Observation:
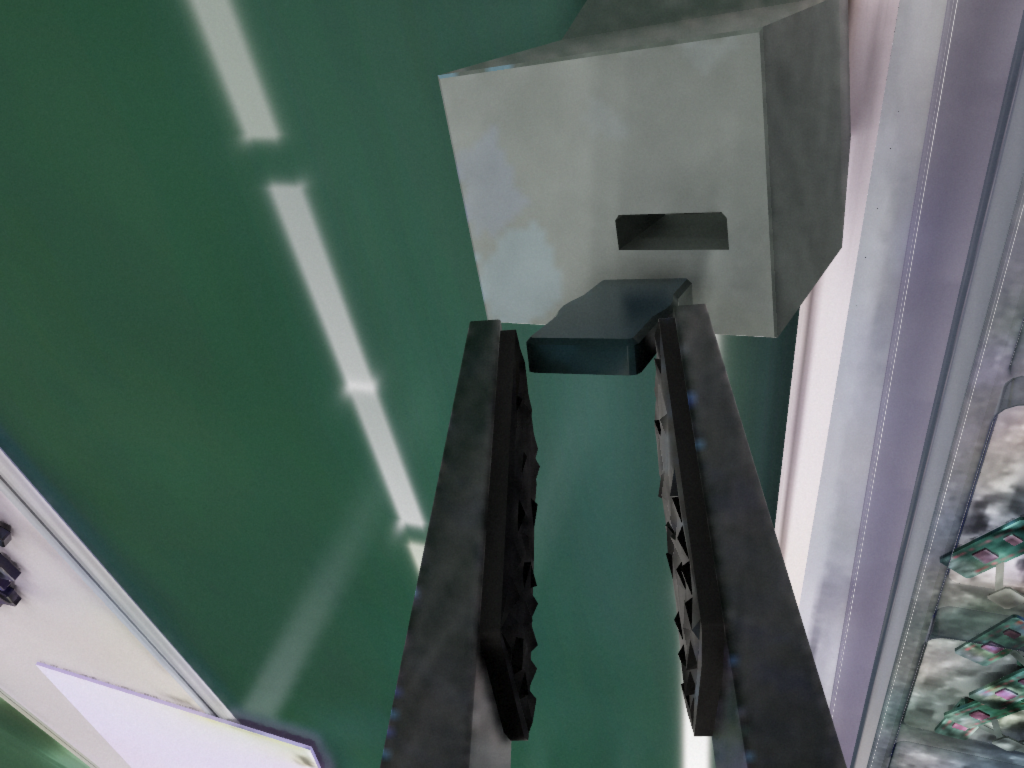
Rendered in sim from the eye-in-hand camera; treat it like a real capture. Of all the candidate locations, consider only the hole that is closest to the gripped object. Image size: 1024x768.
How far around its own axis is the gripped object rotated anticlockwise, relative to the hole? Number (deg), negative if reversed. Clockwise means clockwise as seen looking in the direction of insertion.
-1

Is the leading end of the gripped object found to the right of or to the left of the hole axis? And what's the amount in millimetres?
Left, 1.5 mm

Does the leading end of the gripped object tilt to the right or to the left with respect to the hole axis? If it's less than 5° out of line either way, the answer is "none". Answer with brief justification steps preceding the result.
Leading end at (646, 291)
30 mm back along its center line: (586, 349)
If it were straight, that would be at (556, 372)
The difference has a component of 27.9 px to the right
At about 7.02 px/mm, that's 27.9 / 7.02 = 4.0 mm
Its back end leans asin(4.0 / 30) = 8° that way, so its leading end points to the left
So: Left

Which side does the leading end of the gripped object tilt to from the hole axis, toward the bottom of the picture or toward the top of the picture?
Down

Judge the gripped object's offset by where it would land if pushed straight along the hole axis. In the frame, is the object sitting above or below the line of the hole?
Below
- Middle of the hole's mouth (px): (670, 231)
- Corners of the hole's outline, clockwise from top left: (614, 215), (726, 211), (729, 249), (618, 250)
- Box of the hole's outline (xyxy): [614, 211, 729, 250]
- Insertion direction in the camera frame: [0.52, -0.44, 0.73]
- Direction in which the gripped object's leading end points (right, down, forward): [0.40, -0.34, 0.85]
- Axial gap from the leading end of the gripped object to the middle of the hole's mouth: 3.8 mm
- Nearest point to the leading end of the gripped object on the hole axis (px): (660, 239)
